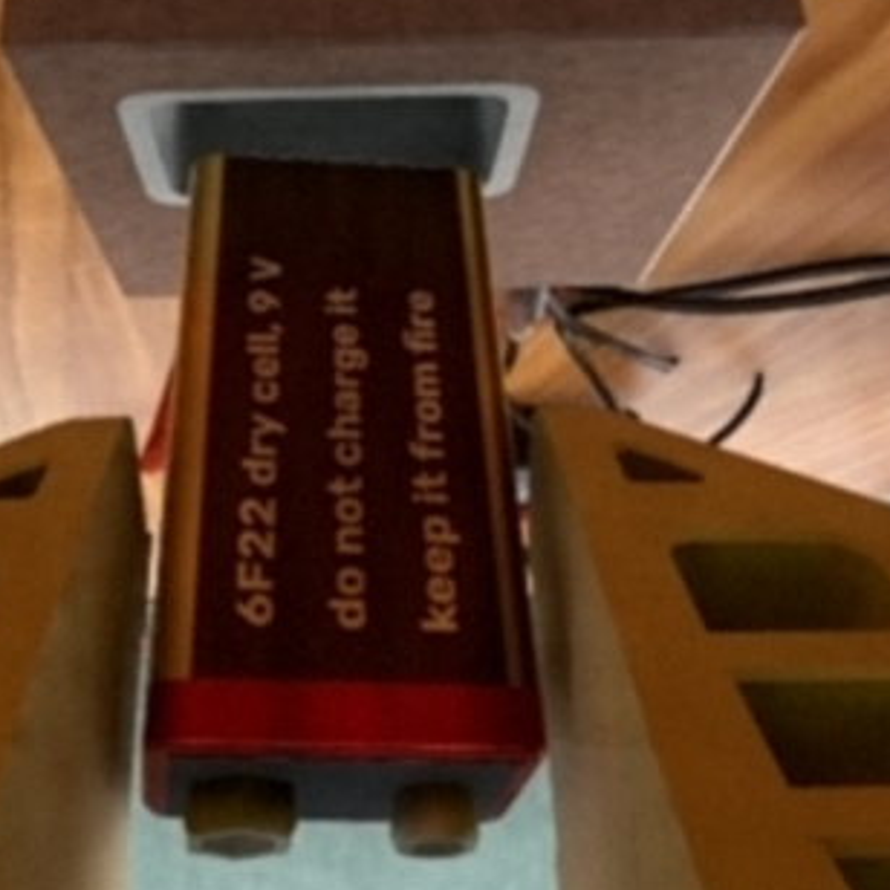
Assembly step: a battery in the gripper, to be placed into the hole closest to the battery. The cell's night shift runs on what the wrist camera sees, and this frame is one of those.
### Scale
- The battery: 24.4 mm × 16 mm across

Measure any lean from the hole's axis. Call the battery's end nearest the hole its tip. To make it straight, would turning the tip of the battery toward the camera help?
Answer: Yes
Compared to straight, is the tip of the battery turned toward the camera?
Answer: No
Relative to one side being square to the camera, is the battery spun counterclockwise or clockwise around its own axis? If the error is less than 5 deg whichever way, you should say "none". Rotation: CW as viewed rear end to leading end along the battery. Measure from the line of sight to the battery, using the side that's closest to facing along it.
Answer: Clockwise
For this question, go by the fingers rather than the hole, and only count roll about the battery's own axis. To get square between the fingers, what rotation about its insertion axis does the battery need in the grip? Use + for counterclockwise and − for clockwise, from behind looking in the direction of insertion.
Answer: 7°
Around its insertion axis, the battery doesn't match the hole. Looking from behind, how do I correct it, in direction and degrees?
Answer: Counter-clockwise by 6°
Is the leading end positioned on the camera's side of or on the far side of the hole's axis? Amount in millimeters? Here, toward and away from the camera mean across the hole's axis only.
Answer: Far side, 6 mm
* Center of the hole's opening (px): (329, 150)
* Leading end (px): (330, 213)
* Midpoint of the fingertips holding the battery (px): (335, 453)
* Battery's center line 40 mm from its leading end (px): (336, 700)
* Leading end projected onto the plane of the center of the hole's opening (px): (329, 178)
